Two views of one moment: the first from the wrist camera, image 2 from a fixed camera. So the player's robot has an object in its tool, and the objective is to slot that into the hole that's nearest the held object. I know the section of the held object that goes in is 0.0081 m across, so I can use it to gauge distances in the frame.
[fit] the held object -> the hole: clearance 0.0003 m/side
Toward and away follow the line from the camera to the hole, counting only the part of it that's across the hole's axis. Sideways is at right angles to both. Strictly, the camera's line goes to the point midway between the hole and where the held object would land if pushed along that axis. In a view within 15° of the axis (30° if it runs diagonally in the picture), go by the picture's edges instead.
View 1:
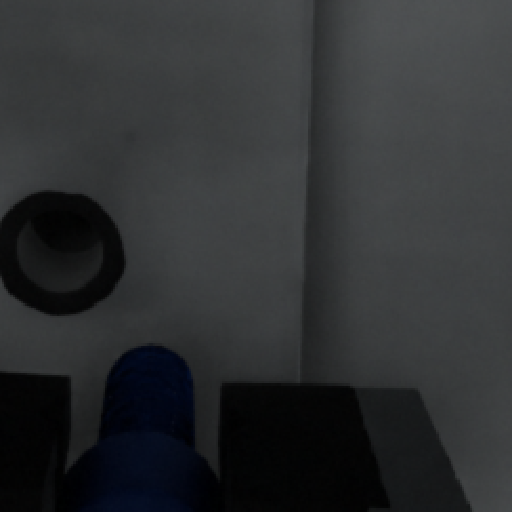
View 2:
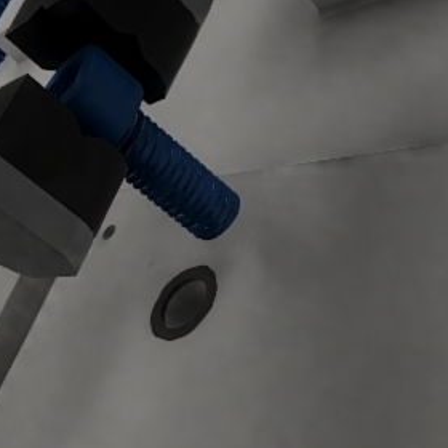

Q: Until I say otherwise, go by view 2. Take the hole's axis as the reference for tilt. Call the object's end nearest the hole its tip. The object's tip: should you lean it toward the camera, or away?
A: away
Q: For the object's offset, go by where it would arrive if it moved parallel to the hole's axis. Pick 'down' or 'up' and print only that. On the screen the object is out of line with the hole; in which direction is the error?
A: up
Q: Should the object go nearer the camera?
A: No
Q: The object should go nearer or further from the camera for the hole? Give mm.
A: Further, 4 mm.
